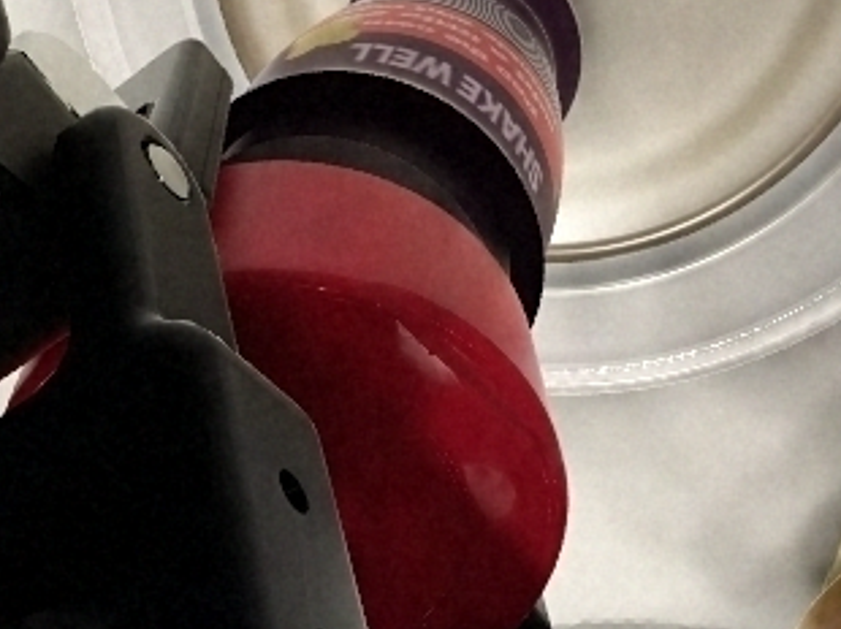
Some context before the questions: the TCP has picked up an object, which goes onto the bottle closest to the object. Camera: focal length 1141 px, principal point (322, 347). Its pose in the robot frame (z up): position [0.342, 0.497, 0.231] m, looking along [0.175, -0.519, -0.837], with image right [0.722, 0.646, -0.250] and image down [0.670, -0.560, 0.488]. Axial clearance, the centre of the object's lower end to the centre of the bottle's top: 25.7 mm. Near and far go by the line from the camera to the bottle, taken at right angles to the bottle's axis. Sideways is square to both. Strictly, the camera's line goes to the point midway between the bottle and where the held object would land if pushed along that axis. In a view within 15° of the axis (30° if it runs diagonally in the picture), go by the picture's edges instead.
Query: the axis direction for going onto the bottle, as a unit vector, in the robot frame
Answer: [0.00, 0.00, -1.00]

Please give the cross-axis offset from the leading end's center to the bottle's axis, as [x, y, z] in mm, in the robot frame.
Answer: [0.5, -4.3, 0.0]

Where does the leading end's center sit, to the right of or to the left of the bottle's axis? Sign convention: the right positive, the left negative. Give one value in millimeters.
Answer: 1

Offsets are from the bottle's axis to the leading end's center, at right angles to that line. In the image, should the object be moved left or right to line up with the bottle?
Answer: Left

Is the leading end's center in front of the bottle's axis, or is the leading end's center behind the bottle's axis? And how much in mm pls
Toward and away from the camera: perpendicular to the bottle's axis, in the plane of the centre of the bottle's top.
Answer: 4 mm in front

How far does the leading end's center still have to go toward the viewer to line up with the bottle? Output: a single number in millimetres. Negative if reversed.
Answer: -4

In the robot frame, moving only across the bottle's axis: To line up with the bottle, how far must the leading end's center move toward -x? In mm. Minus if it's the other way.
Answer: -1

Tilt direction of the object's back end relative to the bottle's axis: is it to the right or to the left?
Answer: right

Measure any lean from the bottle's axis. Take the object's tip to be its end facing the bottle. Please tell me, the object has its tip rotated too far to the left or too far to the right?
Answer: Too far to the left.
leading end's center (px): (286, 389)
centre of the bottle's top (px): (325, 302)
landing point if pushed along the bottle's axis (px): (346, 278)
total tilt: 14 degrees
